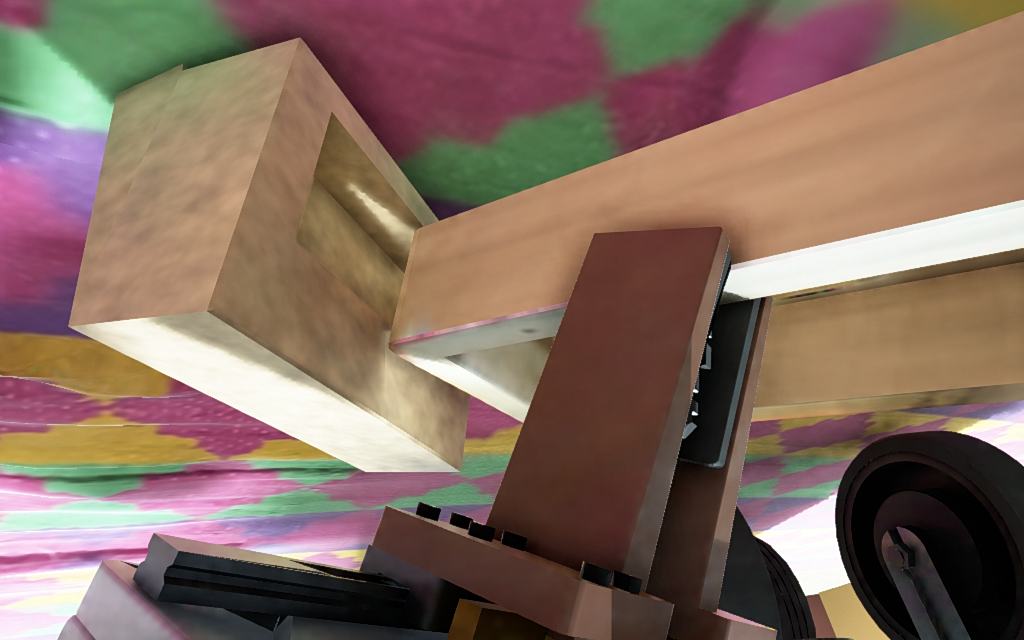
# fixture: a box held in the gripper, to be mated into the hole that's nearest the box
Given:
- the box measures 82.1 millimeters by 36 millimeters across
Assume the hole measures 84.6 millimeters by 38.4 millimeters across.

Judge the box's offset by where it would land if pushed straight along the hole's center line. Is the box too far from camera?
Yes
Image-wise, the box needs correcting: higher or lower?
Higher
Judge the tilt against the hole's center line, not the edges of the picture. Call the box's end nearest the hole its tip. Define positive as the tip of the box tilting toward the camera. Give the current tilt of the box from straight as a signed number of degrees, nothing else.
-16
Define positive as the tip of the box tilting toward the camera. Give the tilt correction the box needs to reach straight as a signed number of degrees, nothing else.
16
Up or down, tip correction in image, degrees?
Up 6°
